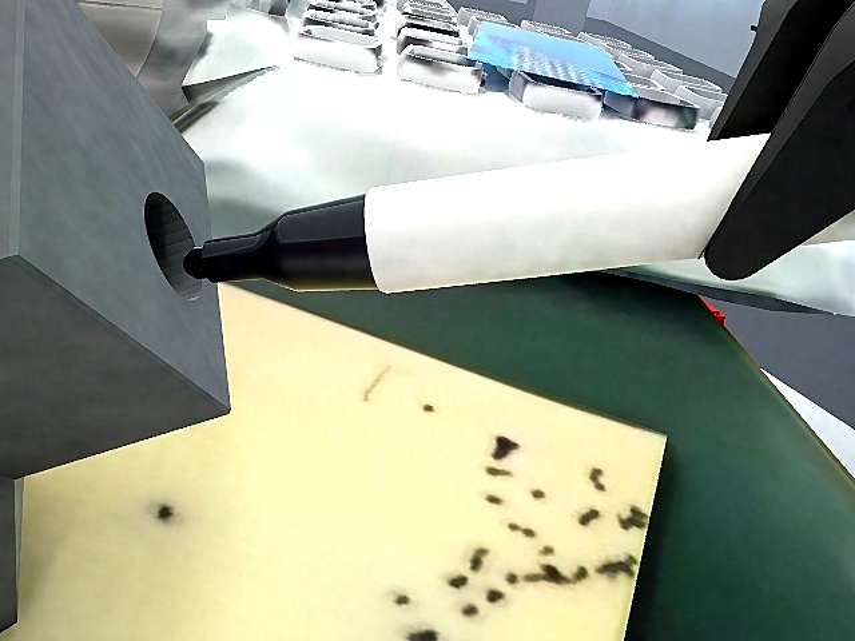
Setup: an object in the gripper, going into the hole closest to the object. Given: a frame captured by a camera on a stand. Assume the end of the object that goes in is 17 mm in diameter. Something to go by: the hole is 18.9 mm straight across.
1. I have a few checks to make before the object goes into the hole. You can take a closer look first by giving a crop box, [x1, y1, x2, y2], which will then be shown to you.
[150, 50, 640, 540]
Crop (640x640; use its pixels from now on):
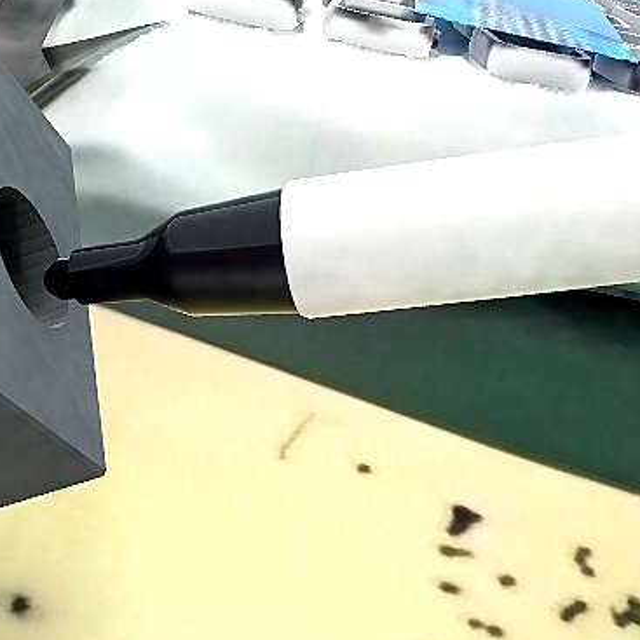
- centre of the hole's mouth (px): (32, 257)
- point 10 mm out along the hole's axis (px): (104, 233)
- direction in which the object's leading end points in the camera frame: [-0.99, 0.11, 0.13]
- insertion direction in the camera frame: [-0.95, 0.30, 0.11]
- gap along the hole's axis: 0.9 mm
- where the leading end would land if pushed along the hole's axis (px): (38, 283)
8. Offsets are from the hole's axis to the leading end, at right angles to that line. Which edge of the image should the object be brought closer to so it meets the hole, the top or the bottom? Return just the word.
top
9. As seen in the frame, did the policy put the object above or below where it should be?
Below
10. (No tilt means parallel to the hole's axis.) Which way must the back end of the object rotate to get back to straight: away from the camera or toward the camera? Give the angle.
Away from the camera, 2.9°
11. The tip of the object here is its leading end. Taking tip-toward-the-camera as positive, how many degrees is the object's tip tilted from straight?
-2.9 degrees
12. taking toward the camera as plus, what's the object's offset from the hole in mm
+1.4 mm
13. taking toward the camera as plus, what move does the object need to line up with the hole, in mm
-1.4 mm
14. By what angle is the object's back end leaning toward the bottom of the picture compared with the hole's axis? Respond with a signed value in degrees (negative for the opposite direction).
10.4
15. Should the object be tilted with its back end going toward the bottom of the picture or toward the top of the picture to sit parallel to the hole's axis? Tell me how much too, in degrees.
up, 10.4°
